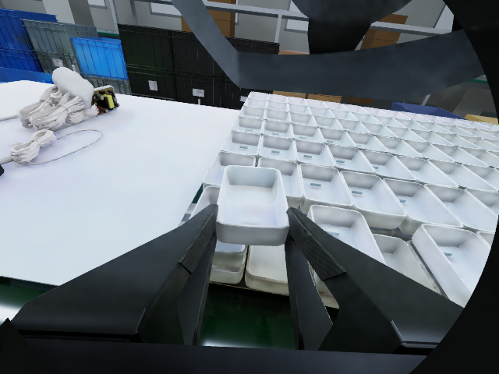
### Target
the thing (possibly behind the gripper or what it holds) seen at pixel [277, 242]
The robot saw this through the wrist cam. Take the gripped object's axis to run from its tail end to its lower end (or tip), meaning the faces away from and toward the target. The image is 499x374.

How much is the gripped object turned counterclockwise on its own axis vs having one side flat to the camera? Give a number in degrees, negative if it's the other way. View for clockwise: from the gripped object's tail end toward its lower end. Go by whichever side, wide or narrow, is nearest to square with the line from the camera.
4
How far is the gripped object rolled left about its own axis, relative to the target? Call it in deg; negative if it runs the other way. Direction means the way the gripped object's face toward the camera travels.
-6
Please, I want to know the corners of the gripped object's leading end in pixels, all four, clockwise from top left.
(227, 186), (273, 189), (281, 249), (218, 245)
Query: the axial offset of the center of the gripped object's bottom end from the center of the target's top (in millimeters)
23
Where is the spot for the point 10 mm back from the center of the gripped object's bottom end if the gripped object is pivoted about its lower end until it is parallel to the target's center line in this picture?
(252, 200)
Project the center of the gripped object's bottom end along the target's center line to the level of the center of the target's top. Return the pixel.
(247, 236)
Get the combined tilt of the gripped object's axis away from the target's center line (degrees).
1
